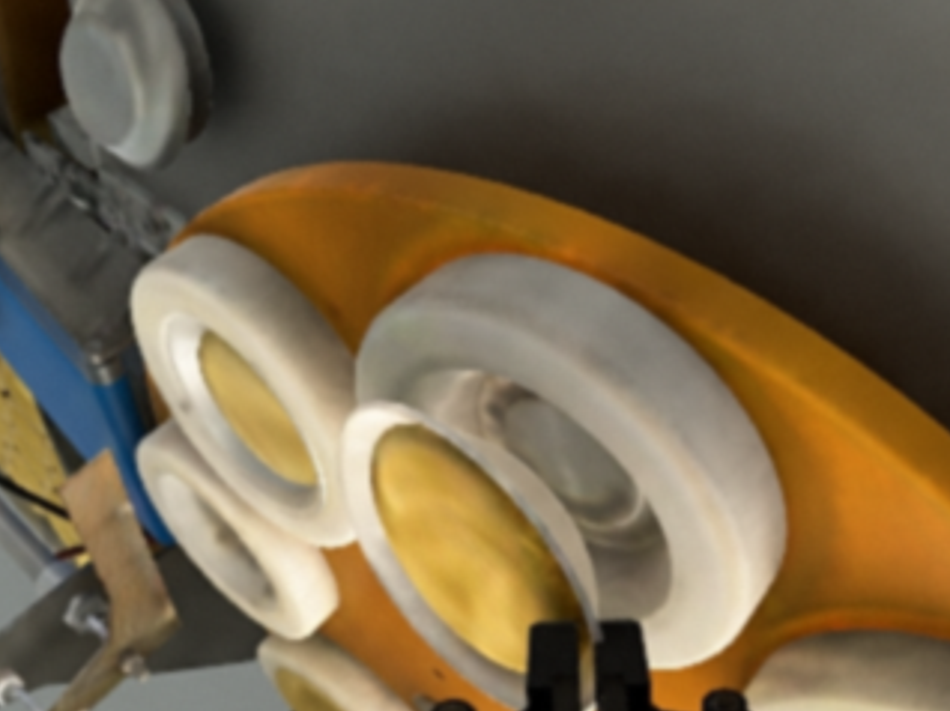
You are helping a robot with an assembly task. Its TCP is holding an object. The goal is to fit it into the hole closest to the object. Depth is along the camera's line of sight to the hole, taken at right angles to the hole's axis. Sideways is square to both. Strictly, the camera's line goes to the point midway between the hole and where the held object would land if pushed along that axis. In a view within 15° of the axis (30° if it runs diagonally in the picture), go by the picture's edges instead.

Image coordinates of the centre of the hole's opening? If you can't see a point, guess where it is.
(530, 507)

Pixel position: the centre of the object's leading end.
(508, 534)

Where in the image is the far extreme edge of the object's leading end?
(471, 571)

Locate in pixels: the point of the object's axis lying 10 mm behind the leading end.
(473, 560)

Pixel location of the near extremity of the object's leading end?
(554, 487)

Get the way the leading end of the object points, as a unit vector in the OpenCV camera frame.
[0.66, -0.39, 0.64]

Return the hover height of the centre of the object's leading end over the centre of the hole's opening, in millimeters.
12

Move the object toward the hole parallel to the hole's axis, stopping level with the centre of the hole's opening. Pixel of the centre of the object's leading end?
(543, 497)

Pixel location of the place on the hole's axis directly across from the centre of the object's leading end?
(496, 542)

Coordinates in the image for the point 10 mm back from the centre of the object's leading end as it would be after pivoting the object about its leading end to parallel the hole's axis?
(477, 565)

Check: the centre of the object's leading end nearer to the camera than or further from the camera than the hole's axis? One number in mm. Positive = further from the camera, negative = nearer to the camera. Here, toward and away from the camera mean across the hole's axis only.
-7

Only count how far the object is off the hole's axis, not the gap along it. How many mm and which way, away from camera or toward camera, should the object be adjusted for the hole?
7 mm away from the camera.

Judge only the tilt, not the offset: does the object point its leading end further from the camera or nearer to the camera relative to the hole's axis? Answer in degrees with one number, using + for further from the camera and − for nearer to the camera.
+1

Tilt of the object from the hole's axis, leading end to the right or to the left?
Right

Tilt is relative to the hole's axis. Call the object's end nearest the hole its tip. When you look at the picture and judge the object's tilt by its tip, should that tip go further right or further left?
The tip should go further left.
